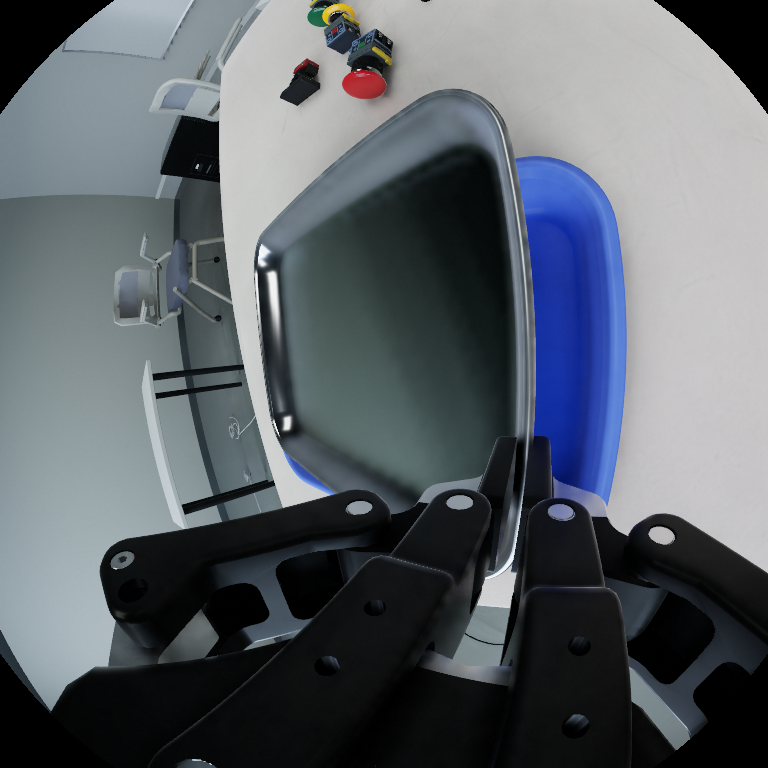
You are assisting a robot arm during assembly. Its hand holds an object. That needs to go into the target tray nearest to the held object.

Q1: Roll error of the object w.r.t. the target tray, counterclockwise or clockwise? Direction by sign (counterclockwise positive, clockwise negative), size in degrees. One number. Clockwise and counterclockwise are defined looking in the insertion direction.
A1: -1
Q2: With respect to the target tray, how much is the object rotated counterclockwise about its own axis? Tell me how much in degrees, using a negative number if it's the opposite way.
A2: -1
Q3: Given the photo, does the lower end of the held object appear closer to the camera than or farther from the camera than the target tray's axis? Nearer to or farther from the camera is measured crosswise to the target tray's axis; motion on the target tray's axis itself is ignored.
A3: closer
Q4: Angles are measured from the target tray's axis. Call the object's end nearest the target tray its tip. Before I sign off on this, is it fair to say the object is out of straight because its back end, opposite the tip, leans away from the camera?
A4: Yes
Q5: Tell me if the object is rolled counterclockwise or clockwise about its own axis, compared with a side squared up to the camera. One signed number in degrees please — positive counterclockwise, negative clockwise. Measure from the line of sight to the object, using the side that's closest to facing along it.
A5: -4
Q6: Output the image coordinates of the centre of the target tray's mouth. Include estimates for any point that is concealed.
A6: (379, 367)
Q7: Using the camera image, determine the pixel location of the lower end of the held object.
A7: (350, 341)
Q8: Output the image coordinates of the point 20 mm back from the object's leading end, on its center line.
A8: (318, 345)
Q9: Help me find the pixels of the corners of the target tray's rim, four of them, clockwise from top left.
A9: (272, 255), (587, 154), (574, 575), (284, 468)
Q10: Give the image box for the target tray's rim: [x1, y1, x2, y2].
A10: [272, 154, 587, 575]
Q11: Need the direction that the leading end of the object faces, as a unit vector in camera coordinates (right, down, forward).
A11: [0.79, -0.18, 0.58]
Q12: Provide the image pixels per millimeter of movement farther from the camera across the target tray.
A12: 1.2
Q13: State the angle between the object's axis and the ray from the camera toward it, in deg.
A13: 59°
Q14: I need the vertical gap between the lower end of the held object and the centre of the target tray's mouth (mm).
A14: 27.5 mm
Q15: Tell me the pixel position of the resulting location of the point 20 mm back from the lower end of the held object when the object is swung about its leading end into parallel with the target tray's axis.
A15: (322, 342)
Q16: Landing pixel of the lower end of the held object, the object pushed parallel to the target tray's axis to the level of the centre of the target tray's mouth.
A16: (383, 340)
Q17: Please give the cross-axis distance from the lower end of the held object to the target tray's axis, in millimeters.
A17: 17.4 mm
